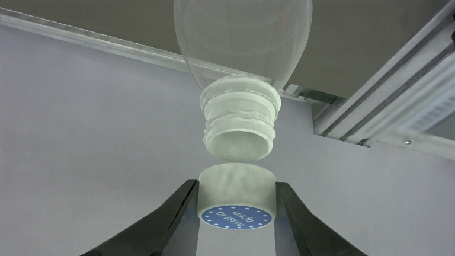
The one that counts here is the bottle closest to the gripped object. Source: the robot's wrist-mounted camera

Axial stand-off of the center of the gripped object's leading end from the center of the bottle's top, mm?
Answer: 6.2 mm
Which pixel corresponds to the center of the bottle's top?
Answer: (239, 147)
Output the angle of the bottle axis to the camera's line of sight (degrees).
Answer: 60
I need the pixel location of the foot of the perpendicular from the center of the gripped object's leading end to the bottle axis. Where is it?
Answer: (238, 162)
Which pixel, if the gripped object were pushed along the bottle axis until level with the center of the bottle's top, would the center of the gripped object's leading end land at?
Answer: (237, 166)
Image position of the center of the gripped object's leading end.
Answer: (237, 180)
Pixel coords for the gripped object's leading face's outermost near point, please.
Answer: (237, 162)
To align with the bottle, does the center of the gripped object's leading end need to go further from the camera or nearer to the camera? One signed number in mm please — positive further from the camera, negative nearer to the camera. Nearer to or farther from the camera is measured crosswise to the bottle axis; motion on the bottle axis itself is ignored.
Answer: -15.0
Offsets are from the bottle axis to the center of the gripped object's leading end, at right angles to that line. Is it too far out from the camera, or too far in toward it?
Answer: Too far out from the camera, 15.0 mm.
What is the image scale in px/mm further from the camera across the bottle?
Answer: 1.4
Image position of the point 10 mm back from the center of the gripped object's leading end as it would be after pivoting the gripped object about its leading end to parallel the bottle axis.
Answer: (236, 204)
